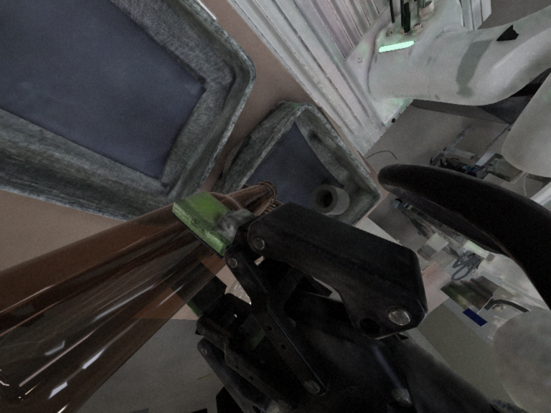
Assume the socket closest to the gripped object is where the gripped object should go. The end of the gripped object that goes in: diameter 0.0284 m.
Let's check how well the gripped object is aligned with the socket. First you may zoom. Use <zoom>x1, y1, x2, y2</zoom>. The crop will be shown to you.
<zoom>190, 80, 380, 270</zoom>
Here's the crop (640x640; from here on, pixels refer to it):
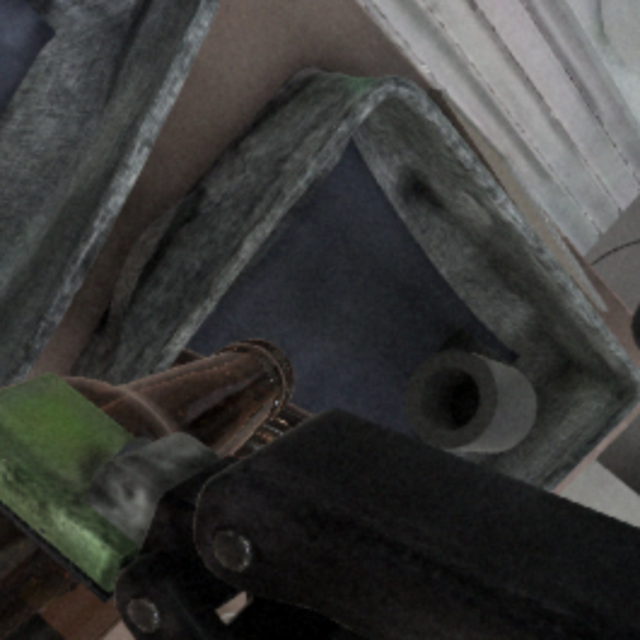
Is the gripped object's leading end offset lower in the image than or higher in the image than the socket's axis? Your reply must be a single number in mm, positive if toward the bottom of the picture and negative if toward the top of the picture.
6.0
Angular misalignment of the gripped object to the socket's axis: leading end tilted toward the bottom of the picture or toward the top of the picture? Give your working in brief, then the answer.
Leading end at [260, 375]
50 mm back along its center line: [178, 428]
If it were straight, that would be at [139, 351]
The difference has a component of 66.0 px toward the bottom of the picture
At about 3.75 px/mm, that's 66.0 / 3.75 = 17.6 mm
Its rear end leans asin(17.6 / 50) = 21° that way, so its leading end points toward the top of the picture
Answer: Up
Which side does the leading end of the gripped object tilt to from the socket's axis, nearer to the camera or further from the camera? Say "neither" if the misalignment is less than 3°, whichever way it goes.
Further
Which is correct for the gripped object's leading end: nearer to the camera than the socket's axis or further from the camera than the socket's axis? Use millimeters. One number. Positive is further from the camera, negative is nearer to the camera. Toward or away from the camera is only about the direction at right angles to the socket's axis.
-8.9
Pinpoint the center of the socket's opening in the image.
[449, 398]
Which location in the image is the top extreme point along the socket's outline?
[456, 367]
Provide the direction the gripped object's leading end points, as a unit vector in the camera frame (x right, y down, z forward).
[0.40, -0.35, 0.85]
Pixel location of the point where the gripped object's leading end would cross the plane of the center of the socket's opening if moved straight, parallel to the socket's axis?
[462, 413]
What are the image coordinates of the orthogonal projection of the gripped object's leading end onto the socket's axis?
[244, 353]
